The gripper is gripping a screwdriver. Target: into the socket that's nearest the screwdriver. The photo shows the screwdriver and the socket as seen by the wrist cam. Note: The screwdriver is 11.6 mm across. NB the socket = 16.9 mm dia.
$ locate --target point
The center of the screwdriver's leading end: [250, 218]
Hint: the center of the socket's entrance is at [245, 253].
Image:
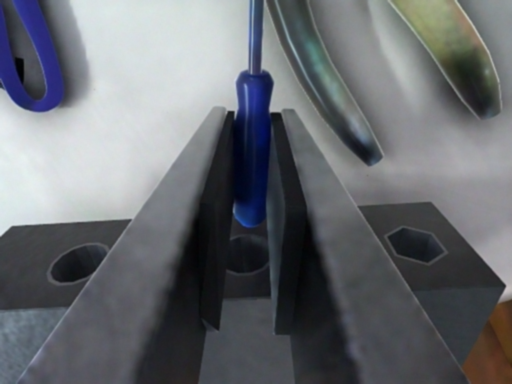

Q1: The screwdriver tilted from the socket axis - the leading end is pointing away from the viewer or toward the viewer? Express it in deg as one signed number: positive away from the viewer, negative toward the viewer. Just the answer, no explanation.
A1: 9
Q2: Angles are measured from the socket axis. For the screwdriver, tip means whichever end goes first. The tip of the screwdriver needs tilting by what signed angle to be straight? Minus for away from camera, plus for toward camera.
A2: +9°
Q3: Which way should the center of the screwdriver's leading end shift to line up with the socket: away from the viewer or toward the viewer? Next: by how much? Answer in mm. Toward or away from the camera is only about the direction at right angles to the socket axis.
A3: toward, 12.3 mm
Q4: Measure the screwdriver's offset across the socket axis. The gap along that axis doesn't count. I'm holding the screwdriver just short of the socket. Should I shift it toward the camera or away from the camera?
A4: I should shift it toward the camera.
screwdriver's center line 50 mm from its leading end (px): [255, 72]
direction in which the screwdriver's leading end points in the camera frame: [-0.03, 0.76, 0.65]
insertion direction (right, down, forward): [0.06, 0.84, 0.53]
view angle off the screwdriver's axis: 44°
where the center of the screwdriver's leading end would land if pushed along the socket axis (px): [251, 228]
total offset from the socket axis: 12.6 mm
